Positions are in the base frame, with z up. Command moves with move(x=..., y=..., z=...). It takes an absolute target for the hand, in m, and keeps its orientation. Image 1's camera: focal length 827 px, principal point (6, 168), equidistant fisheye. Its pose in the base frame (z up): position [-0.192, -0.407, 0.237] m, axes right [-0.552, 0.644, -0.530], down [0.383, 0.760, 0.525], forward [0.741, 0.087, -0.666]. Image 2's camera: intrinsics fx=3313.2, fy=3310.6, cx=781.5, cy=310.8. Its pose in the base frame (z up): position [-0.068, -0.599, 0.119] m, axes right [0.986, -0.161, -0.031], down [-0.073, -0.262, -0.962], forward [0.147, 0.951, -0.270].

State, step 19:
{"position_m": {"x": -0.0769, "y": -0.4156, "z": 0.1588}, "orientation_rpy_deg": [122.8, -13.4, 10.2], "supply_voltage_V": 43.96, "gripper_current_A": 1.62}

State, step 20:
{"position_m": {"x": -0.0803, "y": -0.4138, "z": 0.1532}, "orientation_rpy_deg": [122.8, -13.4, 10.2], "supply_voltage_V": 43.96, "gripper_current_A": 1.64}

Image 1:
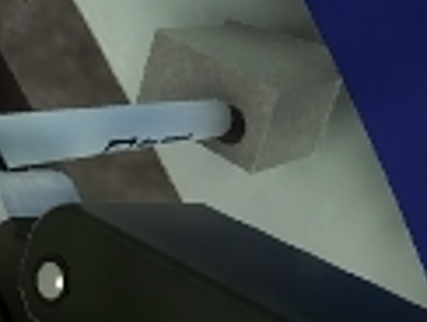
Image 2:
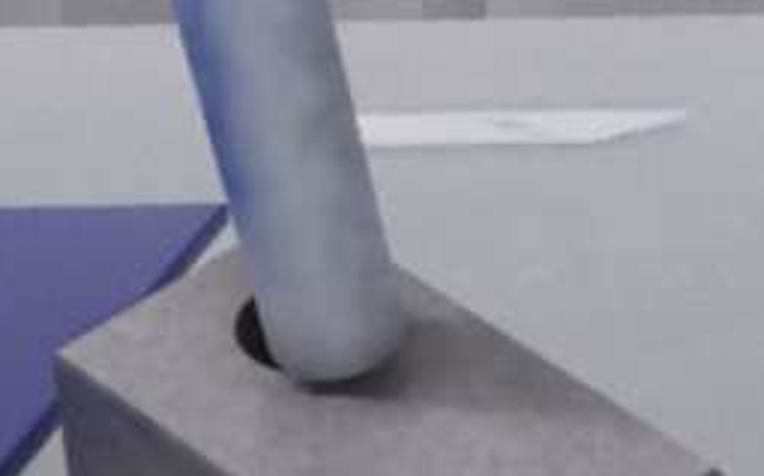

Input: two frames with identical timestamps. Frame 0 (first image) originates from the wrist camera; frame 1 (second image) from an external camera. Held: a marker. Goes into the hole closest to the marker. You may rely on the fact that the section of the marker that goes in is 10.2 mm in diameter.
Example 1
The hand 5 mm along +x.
move(x=-0.0753, y=-0.4138, z=0.1532)
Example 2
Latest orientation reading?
[122.8, -13.4, 10.2]
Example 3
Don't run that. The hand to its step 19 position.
move(x=-0.0769, y=-0.4156, z=0.1588)
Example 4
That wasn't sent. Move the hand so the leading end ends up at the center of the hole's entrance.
move(x=-0.0823, y=-0.4103, z=0.1535)
